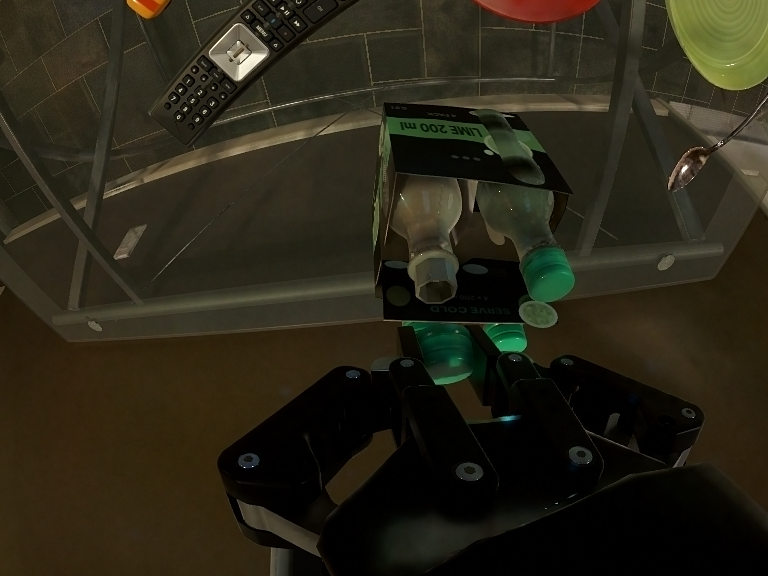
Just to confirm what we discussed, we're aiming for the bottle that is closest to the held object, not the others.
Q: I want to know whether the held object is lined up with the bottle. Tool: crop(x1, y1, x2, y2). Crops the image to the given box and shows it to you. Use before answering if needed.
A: crop(380, 250, 520, 390)
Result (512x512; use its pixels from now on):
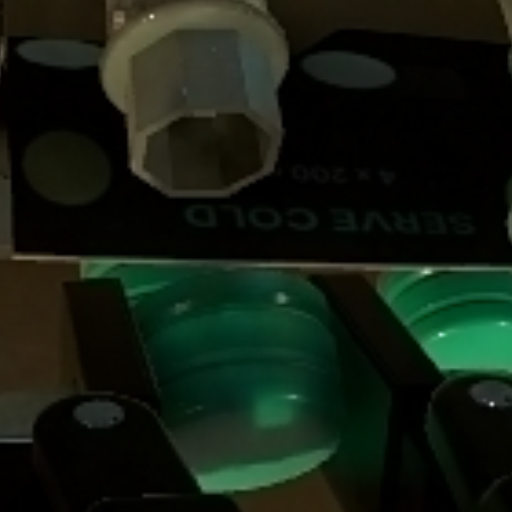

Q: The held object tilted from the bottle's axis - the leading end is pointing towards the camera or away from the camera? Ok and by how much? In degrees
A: Towards, 1°

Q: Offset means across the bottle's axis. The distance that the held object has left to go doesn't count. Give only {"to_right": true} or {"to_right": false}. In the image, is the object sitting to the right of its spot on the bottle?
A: {"to_right": false}

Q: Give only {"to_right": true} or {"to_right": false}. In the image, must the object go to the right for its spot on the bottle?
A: {"to_right": true}

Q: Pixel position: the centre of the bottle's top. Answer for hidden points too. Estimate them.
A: (206, 152)

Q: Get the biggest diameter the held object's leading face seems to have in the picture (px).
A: 215 px

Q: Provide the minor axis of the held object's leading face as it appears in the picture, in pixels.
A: 106 px

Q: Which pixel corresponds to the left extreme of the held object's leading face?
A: (116, 338)

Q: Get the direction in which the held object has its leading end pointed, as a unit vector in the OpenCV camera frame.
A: [-0.03, -0.79, 0.62]

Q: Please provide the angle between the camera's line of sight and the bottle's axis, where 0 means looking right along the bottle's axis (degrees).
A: 52°

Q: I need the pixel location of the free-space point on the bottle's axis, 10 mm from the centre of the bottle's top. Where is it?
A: (215, 214)

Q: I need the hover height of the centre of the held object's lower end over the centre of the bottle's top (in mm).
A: 26.8 mm

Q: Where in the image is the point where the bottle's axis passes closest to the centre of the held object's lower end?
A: (230, 327)

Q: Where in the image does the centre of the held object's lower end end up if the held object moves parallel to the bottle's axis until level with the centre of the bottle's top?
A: (199, 148)
